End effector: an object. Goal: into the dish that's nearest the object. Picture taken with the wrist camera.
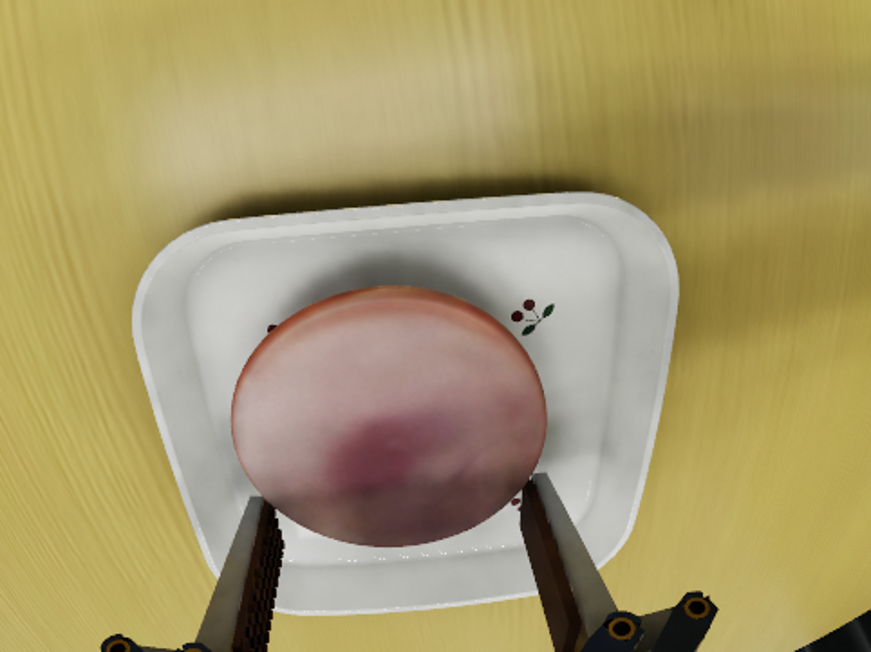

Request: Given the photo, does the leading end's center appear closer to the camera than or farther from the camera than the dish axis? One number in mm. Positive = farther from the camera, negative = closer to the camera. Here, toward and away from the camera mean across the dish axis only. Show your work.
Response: Leading end at (391, 433), dish at (420, 460)
Gap along the axis ≈ 5.3 mm
Pushed straight in, it lands at (390, 421)
Its miss has a component of 41.9 px closer to the camera
Scale that way ≈ 2.75 px/mm
Offset = 41.9 / 2.75 = 15.2 mm
Answer: -15.2
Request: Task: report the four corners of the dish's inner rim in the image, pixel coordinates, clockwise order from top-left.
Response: (118, 241), (680, 196), (613, 576), (232, 611)
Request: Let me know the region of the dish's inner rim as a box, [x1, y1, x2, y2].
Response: [118, 196, 680, 611]
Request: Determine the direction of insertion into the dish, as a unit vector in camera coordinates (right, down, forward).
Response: [-0.01, -0.32, 0.95]
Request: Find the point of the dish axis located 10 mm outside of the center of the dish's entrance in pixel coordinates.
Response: (423, 482)
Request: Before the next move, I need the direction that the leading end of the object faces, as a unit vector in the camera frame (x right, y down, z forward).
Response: [0.00, -0.32, 0.95]
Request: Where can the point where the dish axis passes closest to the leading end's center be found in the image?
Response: (422, 472)
